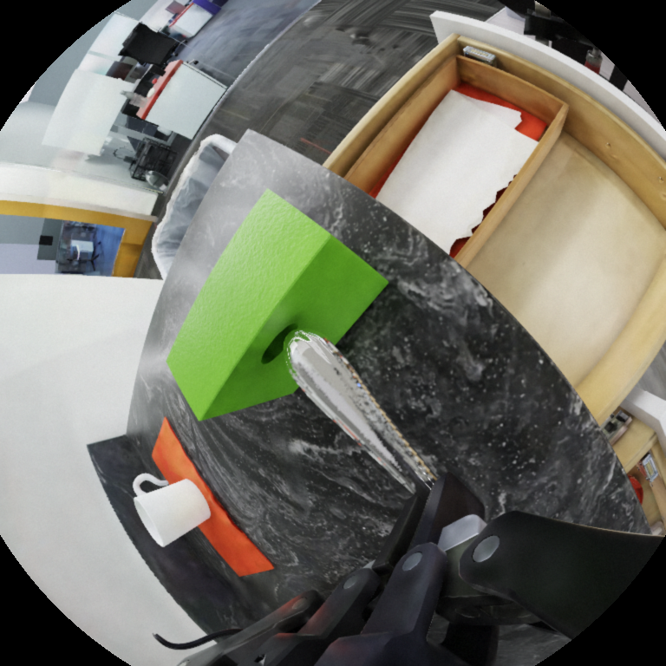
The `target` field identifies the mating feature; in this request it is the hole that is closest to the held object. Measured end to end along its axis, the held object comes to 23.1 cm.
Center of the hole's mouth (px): (279, 344)
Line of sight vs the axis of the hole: 66°
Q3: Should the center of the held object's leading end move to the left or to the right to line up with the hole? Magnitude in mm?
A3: Left, 5.8 mm
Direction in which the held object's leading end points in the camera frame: [-0.66, -0.68, 0.34]
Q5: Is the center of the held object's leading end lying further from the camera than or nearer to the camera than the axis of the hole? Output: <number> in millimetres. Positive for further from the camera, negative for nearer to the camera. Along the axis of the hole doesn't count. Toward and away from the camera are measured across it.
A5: -7.1
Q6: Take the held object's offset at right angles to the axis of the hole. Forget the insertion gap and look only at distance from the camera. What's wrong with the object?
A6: Too close to the camera.
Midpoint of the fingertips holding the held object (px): (446, 503)
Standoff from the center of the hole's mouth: 2.8 mm
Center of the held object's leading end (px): (289, 334)
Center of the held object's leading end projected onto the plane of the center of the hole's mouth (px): (284, 329)
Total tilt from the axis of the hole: 1°
